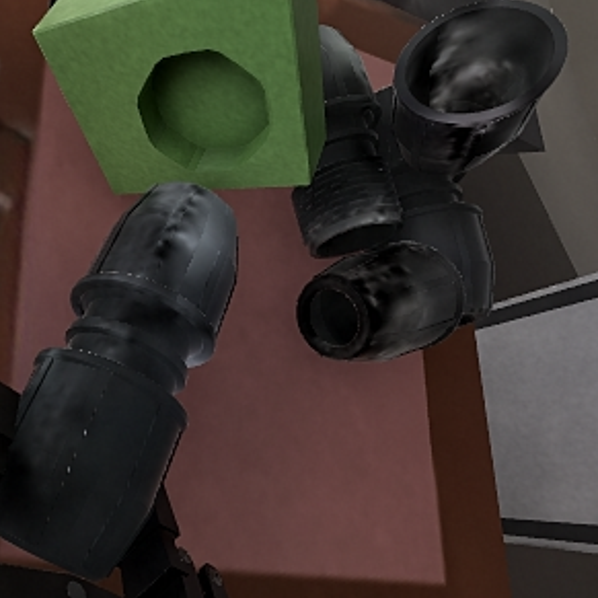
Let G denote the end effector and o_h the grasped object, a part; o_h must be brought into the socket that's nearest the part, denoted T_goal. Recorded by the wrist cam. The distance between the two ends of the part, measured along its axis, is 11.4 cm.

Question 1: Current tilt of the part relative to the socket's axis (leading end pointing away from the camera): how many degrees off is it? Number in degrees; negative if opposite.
0
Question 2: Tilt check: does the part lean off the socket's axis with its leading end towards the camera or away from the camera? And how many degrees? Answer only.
0°
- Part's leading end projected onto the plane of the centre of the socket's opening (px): [204, 182]
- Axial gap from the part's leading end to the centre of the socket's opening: 17.7 mm
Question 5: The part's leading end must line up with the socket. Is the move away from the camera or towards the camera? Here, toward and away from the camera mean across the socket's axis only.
Towards
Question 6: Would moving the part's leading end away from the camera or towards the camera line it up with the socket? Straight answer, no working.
Towards
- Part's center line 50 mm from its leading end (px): [134, 339]
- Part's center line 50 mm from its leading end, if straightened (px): [132, 339]
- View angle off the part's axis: 49°
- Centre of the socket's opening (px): [200, 118]
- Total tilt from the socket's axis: 1°
